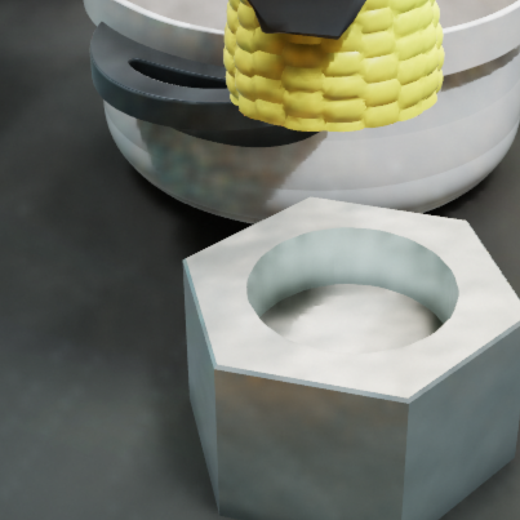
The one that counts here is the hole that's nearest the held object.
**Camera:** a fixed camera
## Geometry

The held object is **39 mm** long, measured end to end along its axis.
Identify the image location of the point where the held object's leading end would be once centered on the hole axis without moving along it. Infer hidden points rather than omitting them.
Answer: [359, 107]
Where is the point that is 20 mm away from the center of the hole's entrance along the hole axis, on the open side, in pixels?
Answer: [356, 190]
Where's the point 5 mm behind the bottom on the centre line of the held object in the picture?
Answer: [335, 62]
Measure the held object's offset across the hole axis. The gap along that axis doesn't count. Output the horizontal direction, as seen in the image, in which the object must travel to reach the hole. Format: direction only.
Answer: right
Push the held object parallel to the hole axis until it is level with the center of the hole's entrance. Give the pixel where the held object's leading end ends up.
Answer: [332, 266]
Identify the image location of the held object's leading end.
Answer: [336, 90]
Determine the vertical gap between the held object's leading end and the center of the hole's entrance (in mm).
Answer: 36 mm
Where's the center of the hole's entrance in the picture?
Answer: [353, 285]
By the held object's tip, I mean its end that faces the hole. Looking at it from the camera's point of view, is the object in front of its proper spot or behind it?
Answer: behind
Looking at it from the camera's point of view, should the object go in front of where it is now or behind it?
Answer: front
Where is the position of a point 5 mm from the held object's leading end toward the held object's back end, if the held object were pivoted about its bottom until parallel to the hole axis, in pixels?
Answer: [337, 63]
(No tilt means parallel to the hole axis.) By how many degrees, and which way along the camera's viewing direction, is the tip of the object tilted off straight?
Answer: 5° toward the camera
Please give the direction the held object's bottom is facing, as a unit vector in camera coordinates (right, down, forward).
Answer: [0.00, 0.91, 0.42]
